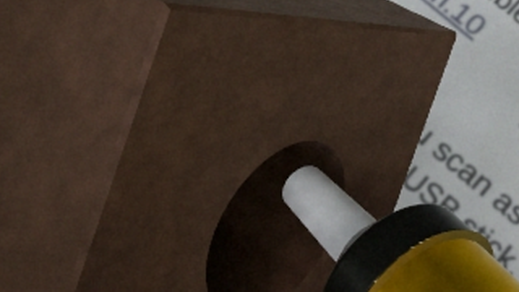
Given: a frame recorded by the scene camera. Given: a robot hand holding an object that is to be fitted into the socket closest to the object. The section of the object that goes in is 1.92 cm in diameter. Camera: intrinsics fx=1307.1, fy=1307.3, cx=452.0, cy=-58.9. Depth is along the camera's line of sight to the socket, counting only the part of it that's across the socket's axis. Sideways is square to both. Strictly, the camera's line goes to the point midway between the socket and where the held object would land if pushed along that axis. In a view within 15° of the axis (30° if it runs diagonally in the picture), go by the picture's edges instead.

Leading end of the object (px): [300, 183]
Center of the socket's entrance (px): [278, 229]
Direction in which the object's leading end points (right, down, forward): [-0.62, -0.44, 0.65]
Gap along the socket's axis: 0.1 cm
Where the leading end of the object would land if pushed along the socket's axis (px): [293, 179]
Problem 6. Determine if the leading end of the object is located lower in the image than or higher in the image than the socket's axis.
Higher
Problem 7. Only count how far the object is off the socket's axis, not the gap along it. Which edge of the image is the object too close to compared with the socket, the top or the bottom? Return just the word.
top
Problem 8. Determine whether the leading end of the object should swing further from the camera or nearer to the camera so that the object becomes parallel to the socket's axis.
Nearer
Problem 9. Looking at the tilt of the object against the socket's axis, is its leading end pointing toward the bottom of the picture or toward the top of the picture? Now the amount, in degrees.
11.2 deg up
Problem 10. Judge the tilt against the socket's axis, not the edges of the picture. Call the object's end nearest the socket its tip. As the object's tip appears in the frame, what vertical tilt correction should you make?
Tip tilted down
